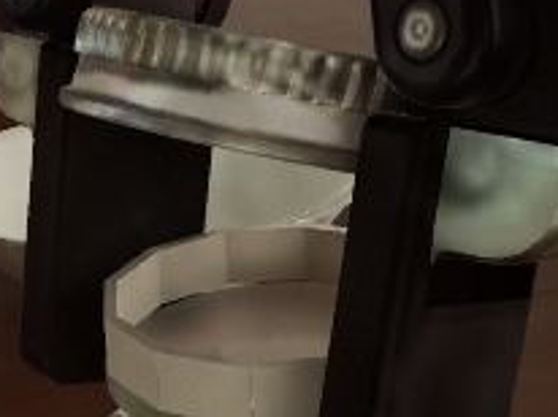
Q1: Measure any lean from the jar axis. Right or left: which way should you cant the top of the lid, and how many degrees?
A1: Left, 13.3 degrees
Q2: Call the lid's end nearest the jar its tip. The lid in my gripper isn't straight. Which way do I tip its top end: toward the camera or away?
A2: Toward the camera.
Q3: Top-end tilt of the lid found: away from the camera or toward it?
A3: The top end is tilted 12.8° away from the camera.
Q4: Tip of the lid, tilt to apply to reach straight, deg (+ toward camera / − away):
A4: -12.8°
